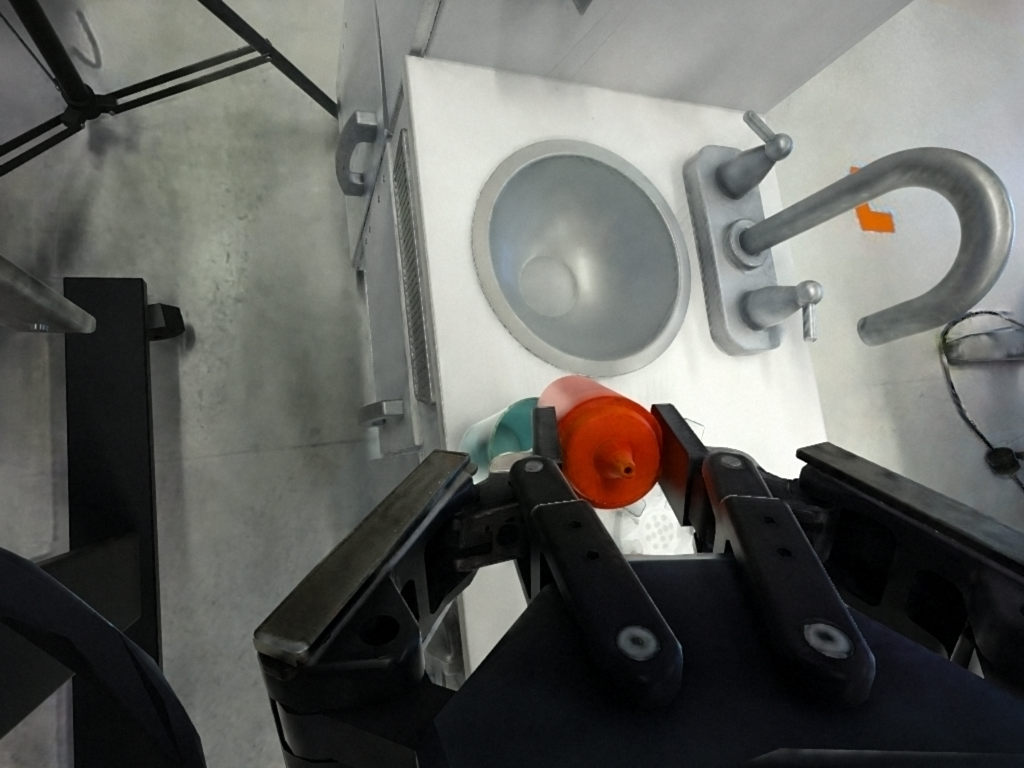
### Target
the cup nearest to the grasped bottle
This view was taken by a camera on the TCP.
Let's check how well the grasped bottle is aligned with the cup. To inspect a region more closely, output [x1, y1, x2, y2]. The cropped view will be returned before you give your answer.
[430, 140, 900, 610]
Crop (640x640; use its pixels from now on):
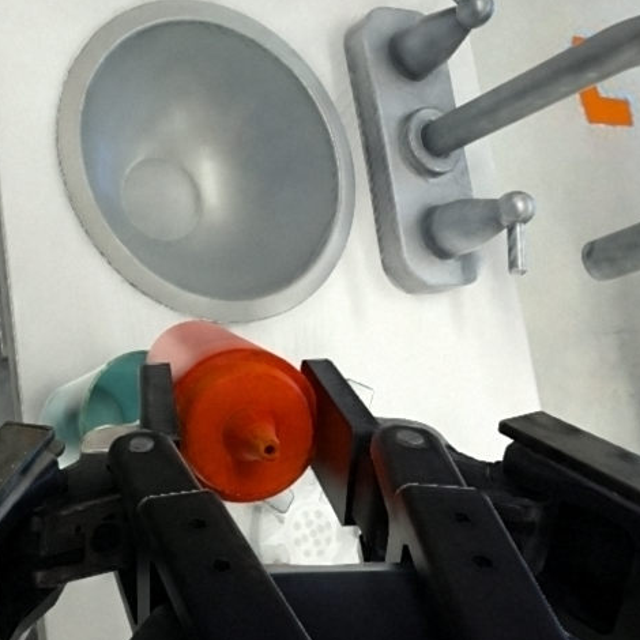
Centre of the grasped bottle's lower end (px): (195, 370)
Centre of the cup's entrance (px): (148, 419)
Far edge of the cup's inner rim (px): (206, 408)
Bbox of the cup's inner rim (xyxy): [86, 353, 206, 486]
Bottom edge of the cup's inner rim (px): (160, 486)
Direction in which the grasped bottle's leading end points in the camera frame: [-0.01, -0.10, 1.00]
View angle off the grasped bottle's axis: 11°
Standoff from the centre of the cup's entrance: 9 mm
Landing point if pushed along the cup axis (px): (183, 373)
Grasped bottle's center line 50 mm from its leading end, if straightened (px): (282, 350)
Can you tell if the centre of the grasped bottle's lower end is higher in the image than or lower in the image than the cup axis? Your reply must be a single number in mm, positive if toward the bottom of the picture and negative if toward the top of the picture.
-14
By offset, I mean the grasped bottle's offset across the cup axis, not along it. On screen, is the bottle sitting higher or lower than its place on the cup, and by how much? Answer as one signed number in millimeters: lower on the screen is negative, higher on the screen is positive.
+14 mm
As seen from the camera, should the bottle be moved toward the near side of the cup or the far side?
near
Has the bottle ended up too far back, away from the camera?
Yes
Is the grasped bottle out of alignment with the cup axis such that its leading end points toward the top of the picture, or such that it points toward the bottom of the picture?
Up
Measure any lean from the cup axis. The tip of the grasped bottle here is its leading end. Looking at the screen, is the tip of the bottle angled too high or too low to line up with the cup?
Too high
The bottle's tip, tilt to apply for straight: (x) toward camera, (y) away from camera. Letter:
x
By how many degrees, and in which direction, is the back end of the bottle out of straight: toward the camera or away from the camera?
23°, toward the camera
